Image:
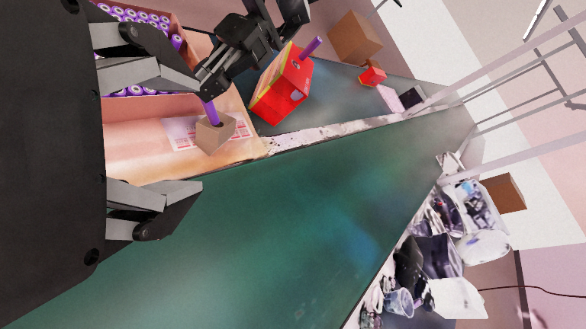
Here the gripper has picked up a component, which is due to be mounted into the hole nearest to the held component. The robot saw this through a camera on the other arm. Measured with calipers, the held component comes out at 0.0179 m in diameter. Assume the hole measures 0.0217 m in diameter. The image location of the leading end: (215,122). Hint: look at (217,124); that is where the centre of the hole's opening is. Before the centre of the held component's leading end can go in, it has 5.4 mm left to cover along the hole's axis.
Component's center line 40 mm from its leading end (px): (207,103)
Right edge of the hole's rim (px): (223,124)
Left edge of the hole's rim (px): (211,123)
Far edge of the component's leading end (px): (215,119)
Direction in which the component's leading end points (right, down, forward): [0.07, 0.65, 0.76]
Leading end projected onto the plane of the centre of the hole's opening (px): (214,124)
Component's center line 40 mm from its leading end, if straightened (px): (216,102)
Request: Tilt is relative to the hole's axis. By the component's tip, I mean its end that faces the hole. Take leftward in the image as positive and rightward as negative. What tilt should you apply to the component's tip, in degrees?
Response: 20°
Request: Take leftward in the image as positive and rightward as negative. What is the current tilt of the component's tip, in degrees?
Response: -20°
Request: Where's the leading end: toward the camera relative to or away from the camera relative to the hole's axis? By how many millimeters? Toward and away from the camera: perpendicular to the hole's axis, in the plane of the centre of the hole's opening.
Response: Unclear from this view: probably between 9.0 mm toward and 5.0 mm away. I'd look again from closer, or from another side.
